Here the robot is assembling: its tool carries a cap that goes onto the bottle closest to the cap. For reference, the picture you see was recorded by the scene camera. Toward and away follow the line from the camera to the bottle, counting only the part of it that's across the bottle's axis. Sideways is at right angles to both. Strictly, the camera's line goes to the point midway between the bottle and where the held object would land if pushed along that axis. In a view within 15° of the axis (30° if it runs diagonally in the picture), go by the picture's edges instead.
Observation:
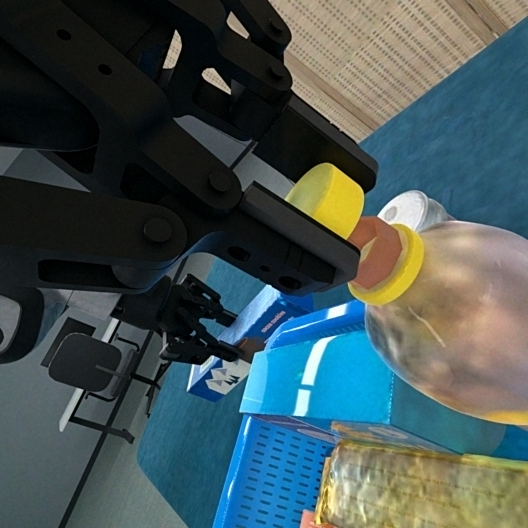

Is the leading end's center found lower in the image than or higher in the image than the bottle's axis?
Higher
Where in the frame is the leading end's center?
(331, 225)
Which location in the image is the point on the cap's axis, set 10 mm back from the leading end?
(307, 208)
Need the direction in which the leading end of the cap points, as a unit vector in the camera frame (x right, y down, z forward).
[0.81, 0.48, 0.34]
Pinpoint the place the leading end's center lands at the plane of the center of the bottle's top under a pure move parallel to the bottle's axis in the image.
(359, 242)
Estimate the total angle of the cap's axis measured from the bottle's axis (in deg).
2°
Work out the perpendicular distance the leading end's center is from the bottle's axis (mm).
2.7 mm
